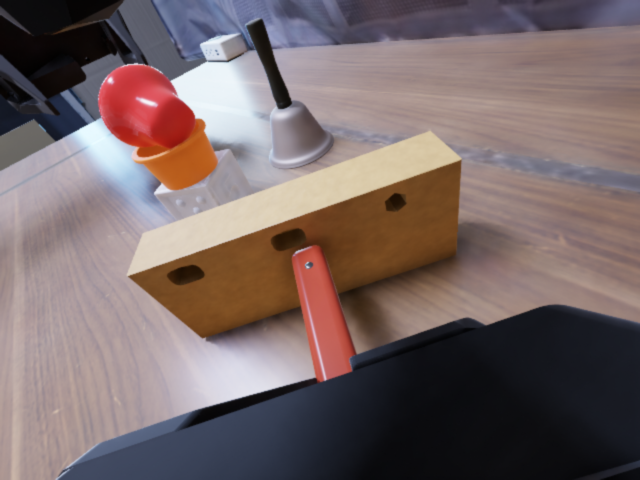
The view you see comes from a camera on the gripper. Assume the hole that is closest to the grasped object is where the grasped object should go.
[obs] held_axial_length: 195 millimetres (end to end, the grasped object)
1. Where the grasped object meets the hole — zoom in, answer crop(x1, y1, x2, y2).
crop(210, 180, 390, 360)
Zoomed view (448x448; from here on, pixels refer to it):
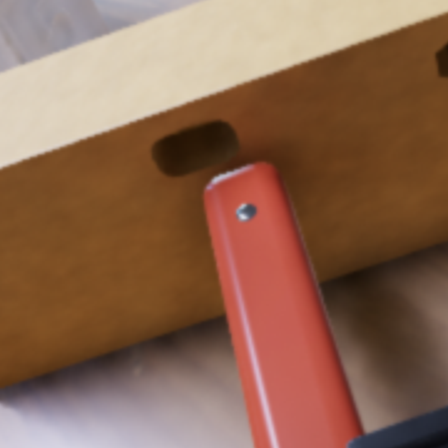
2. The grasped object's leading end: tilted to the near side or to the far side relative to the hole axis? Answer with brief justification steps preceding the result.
Leading end at [241, 178]
50 mm back along its center line: [298, 396]
If it were straight, that would be at [287, 392]
The difference has a component of 5.7 px to the far side
At about 3.13 px/mm, that's 5.7 / 3.13 = 1.8 mm
Its rear end leans asin(1.8 / 50) = 2° that way, so its leading end points to the near side
So: near side
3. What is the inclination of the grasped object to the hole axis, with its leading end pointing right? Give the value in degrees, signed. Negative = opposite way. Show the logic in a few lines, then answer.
Leading end at [241, 178]
50 mm back along its center line: [298, 396]
If it were straight, that would be at [287, 392]
The difference has a component of 10.0 px right
At about 6.17 px/mm, that's 10.0 / 6.17 = 1.6 mm
Its rear end leans asin(1.6 / 50) = 2° that way, so its leading end points left
So: -2
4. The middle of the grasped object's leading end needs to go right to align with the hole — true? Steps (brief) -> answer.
Leading end at [241, 178], hole at [195, 148]
Gap along the axis ≈ 2.6 mm
Pushed straight in, it lands at [239, 170]
Its miss has a component of 39.3 px right
Scale that way ≈ 4.81 px/mm
Offset = 39.3 / 4.81 = 8.2 mm
So: no
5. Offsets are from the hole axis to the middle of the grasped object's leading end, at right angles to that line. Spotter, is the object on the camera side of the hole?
No
